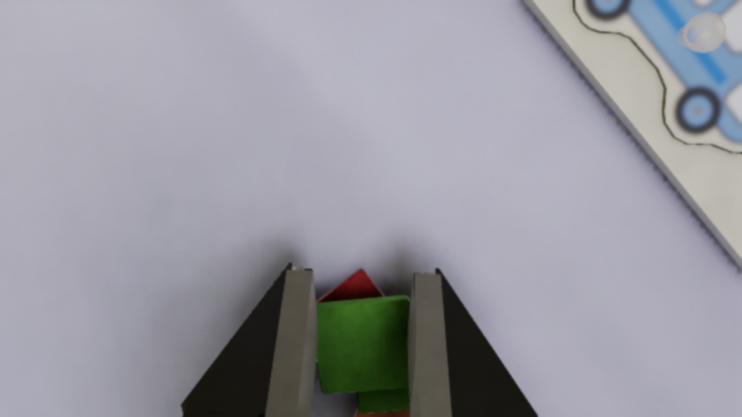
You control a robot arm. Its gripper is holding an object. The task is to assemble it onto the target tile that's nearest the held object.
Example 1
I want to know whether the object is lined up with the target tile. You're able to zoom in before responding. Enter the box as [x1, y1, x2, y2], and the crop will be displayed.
[130, 97, 450, 417]
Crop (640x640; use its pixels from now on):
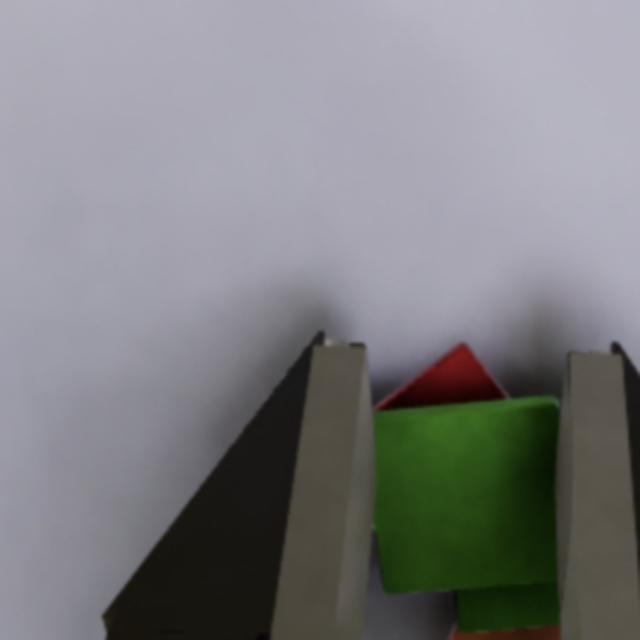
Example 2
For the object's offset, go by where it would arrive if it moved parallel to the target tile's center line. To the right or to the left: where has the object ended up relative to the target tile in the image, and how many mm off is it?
To the left, 9.4 mm
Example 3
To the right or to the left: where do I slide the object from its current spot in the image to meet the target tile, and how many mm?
To the right, 9.4 mm
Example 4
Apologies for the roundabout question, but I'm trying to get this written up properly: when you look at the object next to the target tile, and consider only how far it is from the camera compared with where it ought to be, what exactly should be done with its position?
Move it farther from the camera
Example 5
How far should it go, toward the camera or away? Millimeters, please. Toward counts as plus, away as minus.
-9.2 mm
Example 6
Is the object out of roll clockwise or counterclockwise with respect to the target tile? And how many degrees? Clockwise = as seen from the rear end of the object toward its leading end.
1 deg counterclockwise
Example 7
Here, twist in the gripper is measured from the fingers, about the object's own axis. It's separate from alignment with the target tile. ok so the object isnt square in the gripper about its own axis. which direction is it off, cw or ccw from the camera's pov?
ccw
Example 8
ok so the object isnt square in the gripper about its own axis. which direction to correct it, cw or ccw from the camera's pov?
cw
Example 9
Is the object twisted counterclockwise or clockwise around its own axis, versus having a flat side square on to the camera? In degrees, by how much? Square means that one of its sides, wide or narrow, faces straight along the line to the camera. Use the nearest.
9 deg counterclockwise
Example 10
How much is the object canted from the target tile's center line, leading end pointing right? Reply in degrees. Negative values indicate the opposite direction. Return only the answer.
2
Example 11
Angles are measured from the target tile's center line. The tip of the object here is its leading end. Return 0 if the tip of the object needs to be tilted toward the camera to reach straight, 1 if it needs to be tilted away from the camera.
1
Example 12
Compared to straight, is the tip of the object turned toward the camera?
Yes
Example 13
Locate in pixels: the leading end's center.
[469, 491]
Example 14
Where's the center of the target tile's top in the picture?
[543, 540]
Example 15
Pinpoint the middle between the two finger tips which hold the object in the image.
[467, 422]
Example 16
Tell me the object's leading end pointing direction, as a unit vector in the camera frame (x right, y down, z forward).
[0.01, -0.27, 0.96]
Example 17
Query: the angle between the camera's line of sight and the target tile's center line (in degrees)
25
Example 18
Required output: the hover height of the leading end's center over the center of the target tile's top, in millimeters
2.6
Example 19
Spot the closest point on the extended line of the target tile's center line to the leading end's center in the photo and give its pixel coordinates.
[545, 549]
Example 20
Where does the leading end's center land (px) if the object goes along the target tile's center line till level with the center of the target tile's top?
[469, 483]
